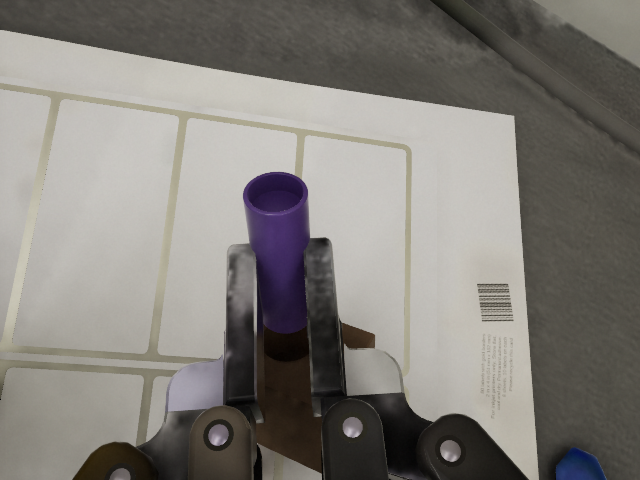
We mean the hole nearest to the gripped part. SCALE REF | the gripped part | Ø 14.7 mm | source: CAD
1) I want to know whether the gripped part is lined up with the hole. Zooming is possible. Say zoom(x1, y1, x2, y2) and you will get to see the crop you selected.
zoom(120, 90, 450, 420)
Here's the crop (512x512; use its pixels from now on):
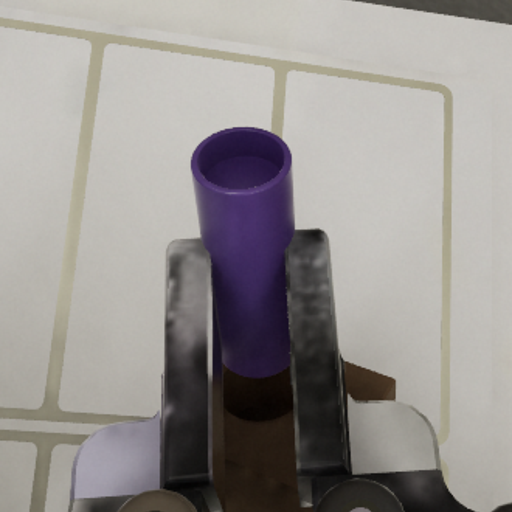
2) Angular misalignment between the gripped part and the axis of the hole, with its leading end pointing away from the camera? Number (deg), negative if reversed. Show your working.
If it were straight, the gripped part would be seen about 45° from end-on
It's seen about 36° from end-on
Its back end leans 45 - 36 = 9° closer to the camera, so its leading end points farther from the camera
=> 9
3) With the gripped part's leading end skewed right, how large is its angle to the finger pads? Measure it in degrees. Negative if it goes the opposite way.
0
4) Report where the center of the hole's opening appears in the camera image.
[261, 387]
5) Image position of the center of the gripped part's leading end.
[258, 343]
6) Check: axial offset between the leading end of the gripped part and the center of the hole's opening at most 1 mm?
No
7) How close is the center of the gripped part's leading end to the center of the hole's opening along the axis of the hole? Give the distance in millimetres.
10.6 mm
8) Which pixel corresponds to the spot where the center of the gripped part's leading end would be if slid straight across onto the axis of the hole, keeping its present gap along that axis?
[257, 346]
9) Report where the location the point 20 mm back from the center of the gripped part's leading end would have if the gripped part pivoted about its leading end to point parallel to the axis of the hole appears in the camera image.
[250, 256]
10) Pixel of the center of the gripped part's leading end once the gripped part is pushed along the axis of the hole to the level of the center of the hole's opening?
[262, 384]
